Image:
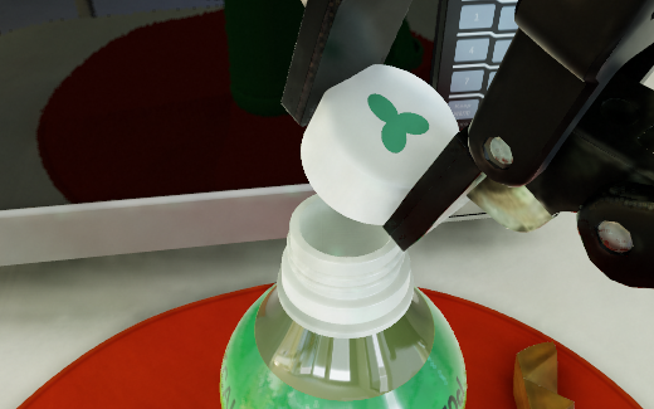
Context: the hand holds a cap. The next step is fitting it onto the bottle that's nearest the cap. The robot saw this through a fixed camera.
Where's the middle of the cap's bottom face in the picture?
(366, 164)
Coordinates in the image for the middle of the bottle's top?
(347, 223)
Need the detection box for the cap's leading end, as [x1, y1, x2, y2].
[299, 107, 429, 226]
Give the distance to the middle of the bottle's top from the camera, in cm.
14.3 cm
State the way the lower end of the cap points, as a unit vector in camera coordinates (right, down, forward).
[-0.33, 0.43, 0.84]
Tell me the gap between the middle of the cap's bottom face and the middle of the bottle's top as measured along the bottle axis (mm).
9.7 mm
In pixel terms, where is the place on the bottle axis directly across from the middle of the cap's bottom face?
(347, 188)
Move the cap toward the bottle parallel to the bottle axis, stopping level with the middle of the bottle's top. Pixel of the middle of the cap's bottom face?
(365, 199)
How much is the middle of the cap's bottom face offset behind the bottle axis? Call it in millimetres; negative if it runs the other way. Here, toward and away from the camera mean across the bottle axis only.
8.6
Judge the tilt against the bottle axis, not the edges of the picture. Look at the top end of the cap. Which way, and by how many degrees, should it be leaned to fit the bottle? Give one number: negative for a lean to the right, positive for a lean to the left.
+18.9°
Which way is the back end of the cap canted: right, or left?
It's canted right.
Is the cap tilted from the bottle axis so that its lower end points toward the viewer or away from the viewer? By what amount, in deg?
Away, 19.5°
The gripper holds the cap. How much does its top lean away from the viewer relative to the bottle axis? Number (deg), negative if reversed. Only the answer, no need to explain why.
-19.5
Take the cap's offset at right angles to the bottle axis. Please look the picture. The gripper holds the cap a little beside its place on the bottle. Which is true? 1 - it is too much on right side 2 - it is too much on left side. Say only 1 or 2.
1
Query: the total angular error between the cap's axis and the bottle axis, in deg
26.8°
